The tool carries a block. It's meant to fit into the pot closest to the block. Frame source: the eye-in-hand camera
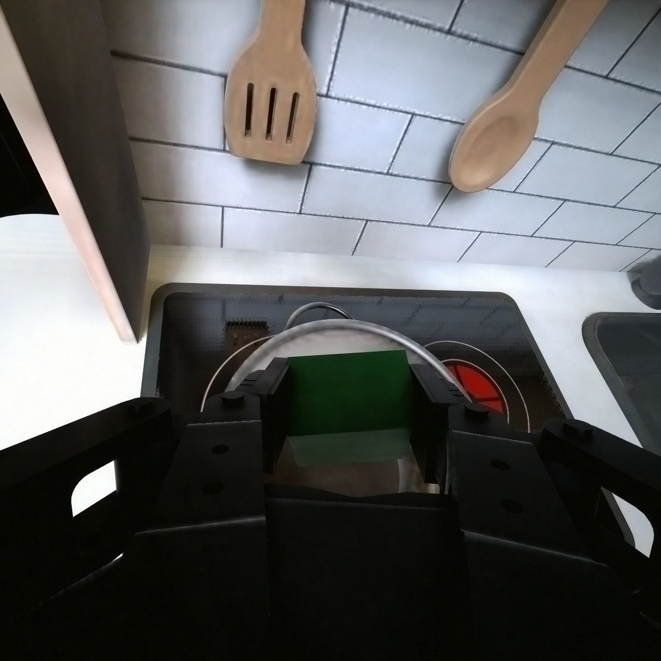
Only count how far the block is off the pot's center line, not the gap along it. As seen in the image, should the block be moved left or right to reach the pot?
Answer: Right

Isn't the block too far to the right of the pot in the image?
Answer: No

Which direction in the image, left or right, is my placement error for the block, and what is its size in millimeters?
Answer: Left, 10 mm

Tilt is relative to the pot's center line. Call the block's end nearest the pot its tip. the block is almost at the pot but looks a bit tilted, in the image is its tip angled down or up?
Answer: its tip is angled down.

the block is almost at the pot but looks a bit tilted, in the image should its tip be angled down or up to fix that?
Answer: its tip should be angled up.

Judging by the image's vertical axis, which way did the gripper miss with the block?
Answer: Up

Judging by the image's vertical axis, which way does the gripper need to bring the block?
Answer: Down

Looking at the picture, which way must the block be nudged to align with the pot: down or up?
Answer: Down

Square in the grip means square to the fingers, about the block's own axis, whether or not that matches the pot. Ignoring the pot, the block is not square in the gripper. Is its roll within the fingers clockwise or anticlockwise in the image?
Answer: Anticlockwise

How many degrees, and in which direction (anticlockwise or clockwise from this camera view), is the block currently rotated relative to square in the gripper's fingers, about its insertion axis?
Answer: 7.3°, anticlockwise

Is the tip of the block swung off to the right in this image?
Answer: Yes.

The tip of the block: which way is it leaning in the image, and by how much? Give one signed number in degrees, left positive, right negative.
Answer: -14.5°
